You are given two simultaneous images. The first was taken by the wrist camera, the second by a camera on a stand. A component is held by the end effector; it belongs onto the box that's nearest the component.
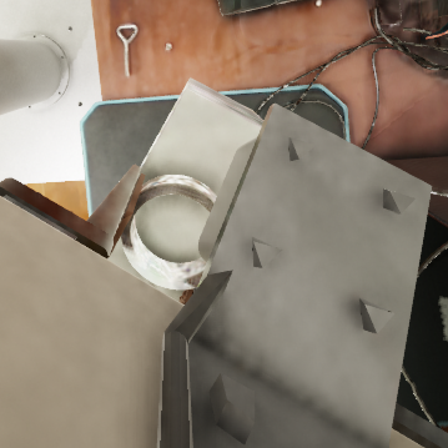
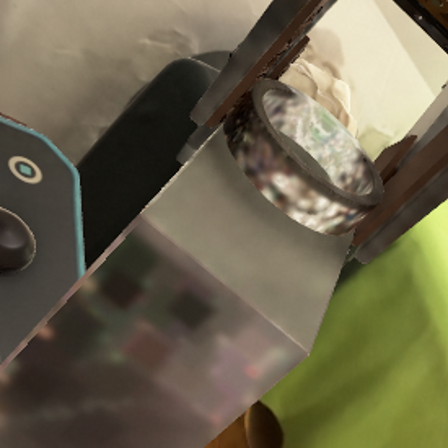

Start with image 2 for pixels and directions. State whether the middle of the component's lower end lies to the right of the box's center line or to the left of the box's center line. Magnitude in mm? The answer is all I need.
2.6 mm left

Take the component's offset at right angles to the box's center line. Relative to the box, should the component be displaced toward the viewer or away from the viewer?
Toward the viewer

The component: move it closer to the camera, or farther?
Closer
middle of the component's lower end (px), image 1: [176, 223]
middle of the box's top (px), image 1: [179, 206]
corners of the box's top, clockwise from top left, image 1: [184, 85], [284, 139], [174, 320], [86, 265]
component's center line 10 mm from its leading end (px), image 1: [174, 235]
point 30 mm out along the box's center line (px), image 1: [173, 242]
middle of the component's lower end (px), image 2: [291, 171]
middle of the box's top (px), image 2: [282, 194]
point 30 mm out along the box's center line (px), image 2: [361, 116]
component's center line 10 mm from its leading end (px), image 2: [316, 145]
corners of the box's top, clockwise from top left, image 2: [261, 81], [373, 184], [314, 357], [139, 210]
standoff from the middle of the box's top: 3.6 mm
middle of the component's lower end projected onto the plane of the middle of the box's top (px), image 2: [282, 180]
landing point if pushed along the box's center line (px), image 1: [176, 219]
